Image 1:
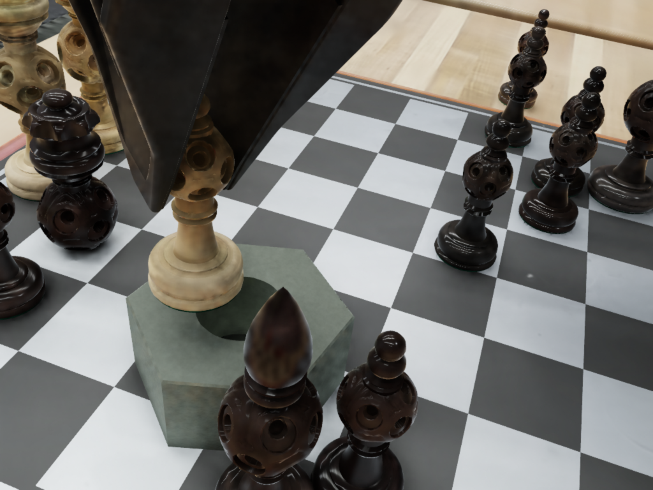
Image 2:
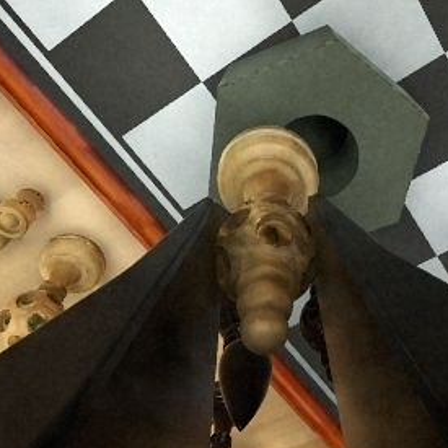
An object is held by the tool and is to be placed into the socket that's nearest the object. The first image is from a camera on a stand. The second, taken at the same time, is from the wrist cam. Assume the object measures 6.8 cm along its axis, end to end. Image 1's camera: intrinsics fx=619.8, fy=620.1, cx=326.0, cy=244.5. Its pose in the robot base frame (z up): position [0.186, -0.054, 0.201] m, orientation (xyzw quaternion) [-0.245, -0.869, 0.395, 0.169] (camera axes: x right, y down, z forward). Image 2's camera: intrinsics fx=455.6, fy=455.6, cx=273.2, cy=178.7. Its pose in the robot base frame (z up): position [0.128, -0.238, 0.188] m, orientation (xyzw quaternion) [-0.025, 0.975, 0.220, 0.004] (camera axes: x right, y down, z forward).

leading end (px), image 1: (197, 280)
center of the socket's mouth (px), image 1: (241, 306)
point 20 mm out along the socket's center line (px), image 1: (242, 261)
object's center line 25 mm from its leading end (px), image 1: (194, 214)
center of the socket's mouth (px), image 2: (314, 159)
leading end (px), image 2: (269, 171)
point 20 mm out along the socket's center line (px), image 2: (318, 187)
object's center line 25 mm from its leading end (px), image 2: (267, 214)
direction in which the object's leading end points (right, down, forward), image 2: [0.01, -0.43, 0.90]
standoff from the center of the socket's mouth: 16 mm
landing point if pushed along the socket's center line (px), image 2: (270, 150)
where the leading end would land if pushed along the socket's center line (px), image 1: (198, 316)

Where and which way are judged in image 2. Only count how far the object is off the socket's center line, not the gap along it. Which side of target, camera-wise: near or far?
Near.

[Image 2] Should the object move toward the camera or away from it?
away

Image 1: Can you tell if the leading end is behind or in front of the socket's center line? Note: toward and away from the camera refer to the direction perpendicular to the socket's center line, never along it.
in front

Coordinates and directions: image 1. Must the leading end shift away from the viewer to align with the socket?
yes
